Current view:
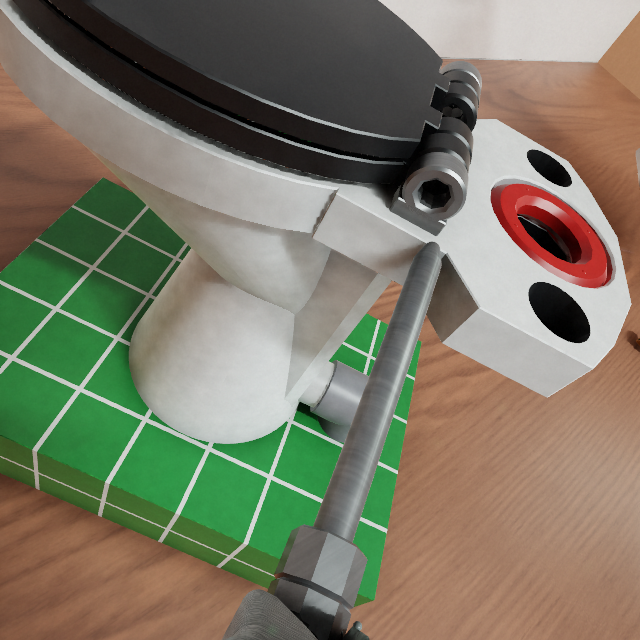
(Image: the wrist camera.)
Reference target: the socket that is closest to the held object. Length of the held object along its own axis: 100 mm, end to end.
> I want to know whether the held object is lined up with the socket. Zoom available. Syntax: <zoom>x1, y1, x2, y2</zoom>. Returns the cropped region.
<zoom>280, 70, 600, 390</zoom>
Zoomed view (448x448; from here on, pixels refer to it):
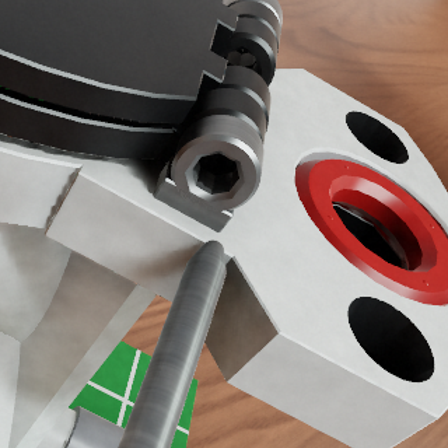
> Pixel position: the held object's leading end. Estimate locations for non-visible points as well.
(215, 244)
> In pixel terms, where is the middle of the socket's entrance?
(237, 70)
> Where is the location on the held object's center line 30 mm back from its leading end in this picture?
(162, 394)
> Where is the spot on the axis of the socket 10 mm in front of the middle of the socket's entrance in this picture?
(231, 96)
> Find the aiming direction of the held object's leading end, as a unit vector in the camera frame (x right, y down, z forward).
[0.35, -0.73, 0.58]
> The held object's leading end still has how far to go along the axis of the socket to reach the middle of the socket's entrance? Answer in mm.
38.3 mm
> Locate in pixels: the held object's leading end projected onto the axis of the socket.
(211, 187)
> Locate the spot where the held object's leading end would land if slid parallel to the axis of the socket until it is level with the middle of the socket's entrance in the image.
(239, 122)
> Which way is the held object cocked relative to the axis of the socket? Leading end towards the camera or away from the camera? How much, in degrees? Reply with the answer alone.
Towards, 4°
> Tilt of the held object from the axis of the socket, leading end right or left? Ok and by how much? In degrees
Right, 5°
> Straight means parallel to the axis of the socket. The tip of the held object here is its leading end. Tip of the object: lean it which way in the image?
Left
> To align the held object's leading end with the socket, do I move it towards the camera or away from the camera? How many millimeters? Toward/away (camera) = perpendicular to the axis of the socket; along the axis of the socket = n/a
Towards, 9.8 mm
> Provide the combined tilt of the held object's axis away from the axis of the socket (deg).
7°
